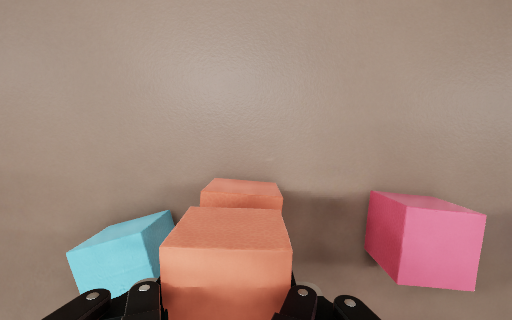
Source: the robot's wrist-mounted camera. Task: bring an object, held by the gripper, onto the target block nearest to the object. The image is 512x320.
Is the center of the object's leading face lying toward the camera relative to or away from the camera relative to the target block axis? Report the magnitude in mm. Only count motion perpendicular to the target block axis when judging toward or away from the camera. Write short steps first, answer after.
Leading end at (235, 247), target block at (237, 236)
Gap along the axis ≈ 9.3 mm
Pushed straight on, it lands at (236, 242)
Its miss has a component of 6.6 px away from the camera
Scale that way ≈ 1.32 px/mm
Offset = 6.6 / 1.32 = 5.0 mm
So: Away, 5.0 mm

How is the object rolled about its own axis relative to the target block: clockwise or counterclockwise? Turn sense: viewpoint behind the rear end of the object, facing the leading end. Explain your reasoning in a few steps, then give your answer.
Across its leading end, its midline runs from (190, 247) to (279, 248)
Matched to the target block, that would run from (191, 243) to (279, 252)
So it's rolled about 5° counterclockwise
So: Counterclockwise

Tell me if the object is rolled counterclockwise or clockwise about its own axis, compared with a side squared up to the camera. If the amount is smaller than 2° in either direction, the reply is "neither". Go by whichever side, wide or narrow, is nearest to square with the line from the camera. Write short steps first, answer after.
Across its leading end, its midline runs from (190, 247) to (279, 248)
Square to the camera, that would run from (191, 240) to (278, 255)
So it's rolled about 9° counterclockwise
So: Counterclockwise

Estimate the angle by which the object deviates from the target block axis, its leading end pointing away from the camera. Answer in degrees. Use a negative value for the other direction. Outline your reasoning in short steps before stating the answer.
If it were straight, the object would be seen about 25° from end-on
It's seen about 28° from end-on
Its rear end leans 28 - 25 = 3° away from the camera, so its leading end points toward the camera
So: -3
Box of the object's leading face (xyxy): [190, 205, 280, 287]
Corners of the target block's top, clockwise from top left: (200, 189), (283, 197), (274, 281), (193, 273)
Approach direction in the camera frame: [0.01, -0.09, 1.00]
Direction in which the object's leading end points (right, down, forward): [0.00, -0.14, 0.99]
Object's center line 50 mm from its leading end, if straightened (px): (226, 291)
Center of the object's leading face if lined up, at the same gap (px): (236, 241)
